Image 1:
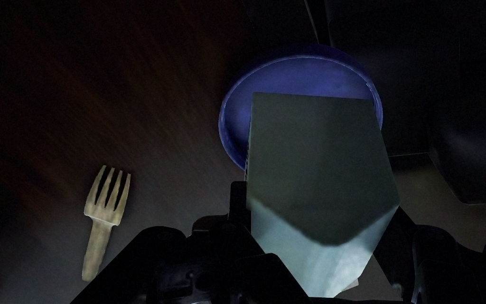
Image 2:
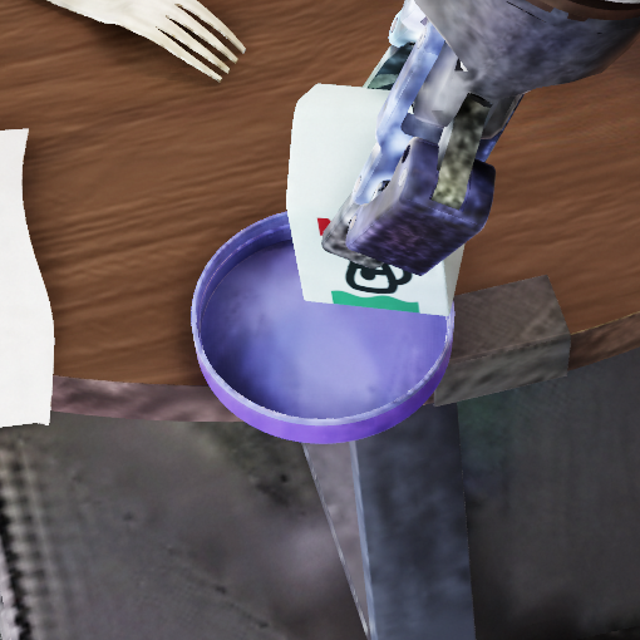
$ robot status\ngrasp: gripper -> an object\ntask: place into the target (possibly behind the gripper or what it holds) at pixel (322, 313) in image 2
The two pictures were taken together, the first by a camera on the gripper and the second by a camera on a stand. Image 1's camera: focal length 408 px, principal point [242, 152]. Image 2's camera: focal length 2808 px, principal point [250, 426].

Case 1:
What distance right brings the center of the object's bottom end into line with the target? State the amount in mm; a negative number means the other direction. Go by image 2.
-23.7
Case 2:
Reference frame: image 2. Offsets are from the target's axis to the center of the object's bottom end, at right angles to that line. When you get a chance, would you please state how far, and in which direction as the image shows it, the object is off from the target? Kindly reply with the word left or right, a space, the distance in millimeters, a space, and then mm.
right 23.7 mm
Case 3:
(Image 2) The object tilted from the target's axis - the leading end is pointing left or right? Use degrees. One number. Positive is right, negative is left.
6
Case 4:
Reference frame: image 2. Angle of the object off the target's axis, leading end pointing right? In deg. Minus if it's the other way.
6
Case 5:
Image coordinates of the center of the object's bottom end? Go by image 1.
[302, 137]
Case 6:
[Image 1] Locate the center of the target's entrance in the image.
[299, 128]
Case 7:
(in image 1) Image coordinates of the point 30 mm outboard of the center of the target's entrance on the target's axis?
[302, 163]
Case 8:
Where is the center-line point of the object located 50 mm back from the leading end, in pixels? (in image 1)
[311, 228]
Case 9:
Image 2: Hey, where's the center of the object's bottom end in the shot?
[390, 249]
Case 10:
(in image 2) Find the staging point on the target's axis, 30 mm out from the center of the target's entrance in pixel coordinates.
[321, 263]
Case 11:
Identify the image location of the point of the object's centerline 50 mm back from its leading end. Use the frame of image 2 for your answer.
[376, 159]
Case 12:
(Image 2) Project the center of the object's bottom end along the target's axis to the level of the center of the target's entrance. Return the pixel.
[389, 314]
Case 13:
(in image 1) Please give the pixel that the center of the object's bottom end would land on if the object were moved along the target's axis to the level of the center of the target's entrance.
[298, 93]
